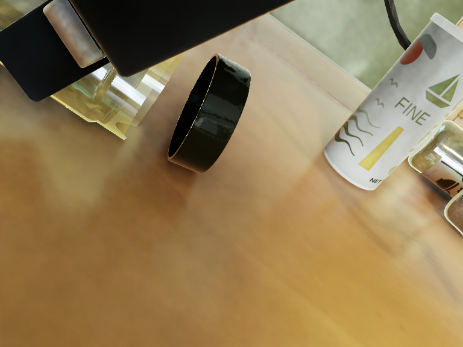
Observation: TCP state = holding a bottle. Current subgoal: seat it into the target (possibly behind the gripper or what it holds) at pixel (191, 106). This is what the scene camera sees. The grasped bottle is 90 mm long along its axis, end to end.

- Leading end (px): [154, 95]
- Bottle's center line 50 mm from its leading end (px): [32, 11]
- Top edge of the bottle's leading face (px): [184, 50]
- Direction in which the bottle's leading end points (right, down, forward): [0.81, 0.55, 0.18]
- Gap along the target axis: 14.0 mm
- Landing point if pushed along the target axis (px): [188, 111]
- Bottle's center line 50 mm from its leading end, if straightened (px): [15, 29]

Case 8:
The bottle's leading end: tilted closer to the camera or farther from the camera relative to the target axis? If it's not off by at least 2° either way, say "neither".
Closer

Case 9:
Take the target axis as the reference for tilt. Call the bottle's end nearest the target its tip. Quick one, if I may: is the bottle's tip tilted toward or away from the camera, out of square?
Toward

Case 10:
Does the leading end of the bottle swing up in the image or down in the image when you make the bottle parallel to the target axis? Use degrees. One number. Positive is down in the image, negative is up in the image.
-10

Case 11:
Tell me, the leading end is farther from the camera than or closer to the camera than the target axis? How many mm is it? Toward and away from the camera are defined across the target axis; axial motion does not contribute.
Hard to tell from this view: somewhere between 5.0 mm closer and 7.0 mm farther. I'd look again from closer, or from another side.
